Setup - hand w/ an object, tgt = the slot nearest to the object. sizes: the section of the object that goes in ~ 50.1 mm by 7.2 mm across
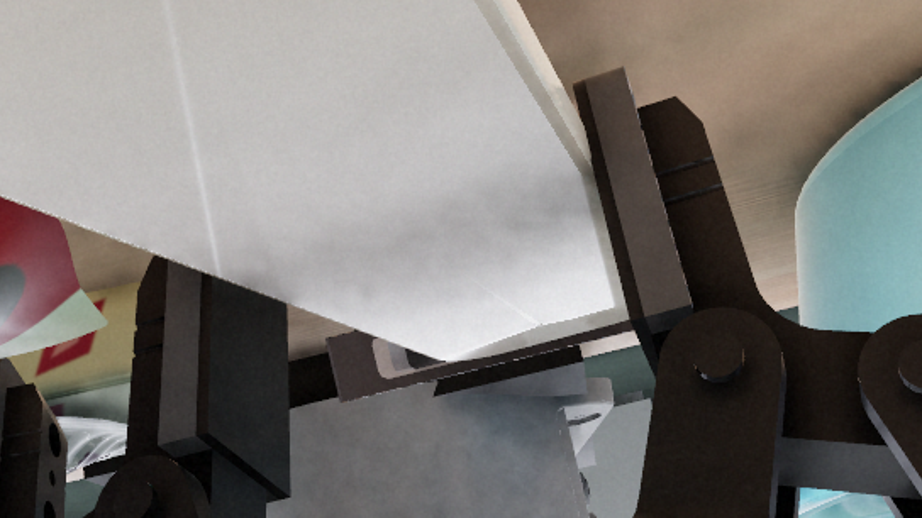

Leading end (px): (556, 323)
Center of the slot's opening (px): (497, 329)
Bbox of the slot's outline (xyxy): [385, 283, 611, 374]
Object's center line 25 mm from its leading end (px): (533, 306)
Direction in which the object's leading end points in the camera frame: [0.29, 0.22, 0.93]

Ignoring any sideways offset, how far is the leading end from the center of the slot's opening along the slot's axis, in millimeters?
Can't tell exactly when looking along the axis: about 7 to 35 mm. A look from the side would settle it.
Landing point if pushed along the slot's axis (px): (557, 323)

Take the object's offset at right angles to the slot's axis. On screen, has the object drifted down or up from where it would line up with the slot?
Up

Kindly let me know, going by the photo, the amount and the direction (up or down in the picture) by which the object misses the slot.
Up, 1.3 mm

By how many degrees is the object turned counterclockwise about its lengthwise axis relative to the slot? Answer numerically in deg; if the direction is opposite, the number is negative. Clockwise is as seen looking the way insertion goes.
0.3

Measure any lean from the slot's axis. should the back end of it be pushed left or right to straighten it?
right

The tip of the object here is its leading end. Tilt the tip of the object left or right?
Left

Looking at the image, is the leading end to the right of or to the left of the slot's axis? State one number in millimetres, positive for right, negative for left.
14.0

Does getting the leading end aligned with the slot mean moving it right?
No

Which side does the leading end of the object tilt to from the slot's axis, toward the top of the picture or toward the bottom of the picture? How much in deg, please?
7.4° down

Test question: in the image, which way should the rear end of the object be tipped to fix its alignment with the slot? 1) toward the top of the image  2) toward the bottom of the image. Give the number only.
2
